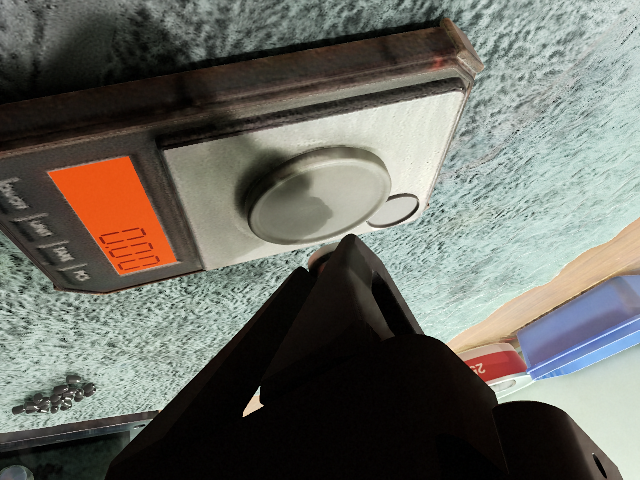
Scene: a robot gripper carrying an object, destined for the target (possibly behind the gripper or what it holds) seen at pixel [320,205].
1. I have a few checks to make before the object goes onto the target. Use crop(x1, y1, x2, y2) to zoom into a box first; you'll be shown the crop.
crop(200, 100, 440, 340)
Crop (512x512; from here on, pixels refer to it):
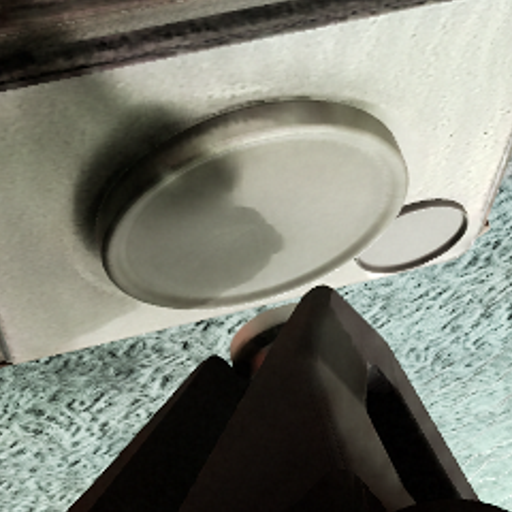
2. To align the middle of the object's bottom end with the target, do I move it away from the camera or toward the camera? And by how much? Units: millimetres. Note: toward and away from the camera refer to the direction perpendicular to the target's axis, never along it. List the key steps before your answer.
Leading end at (287,337), target at (257,225)
Gap along the axis ≈ 17.1 mm
Pushed straight on, it lands at (254,236)
Its miss has a component of 9.2 px away from the camera
Scale that way ≈ 3.48 px/mm
Offset = 9.2 / 3.48 = 2.6 mm
Answer: toward, 2.6 mm
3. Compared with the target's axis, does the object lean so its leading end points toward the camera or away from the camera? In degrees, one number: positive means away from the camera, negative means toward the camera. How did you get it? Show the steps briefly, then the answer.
Leading end at (287,337)
10 mm back along its center line: (306,397)
If it were straight, that would be at (309,401)
The difference has a component of 3.9 px toward the camera
At about 2.72 px/mm, that's 3.9 / 2.72 = 1.4 mm
Its back end leans asin(1.4 / 10) = 8° that way, so its leading end points away from the camera
Answer: +8
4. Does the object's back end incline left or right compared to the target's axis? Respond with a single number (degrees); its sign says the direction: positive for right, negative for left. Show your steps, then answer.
Leading end at (287,337)
10 mm back along its center line: (306,397)
If it were straight, that would be at (309,401)
The difference has a component of 1.1 px left
At about 7.44 px/mm, that's 1.1 / 7.44 = 0.1 mm
Its back end leans asin(0.1 / 10) = 1° that way, so its leading end points right
Answer: -1
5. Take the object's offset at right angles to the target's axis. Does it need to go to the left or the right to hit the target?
right
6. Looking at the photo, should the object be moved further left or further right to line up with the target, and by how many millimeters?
Further right, 1.0 mm
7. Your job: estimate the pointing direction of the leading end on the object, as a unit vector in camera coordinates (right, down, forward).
[-0.24, -0.78, 0.58]
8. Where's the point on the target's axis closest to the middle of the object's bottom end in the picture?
(291,327)
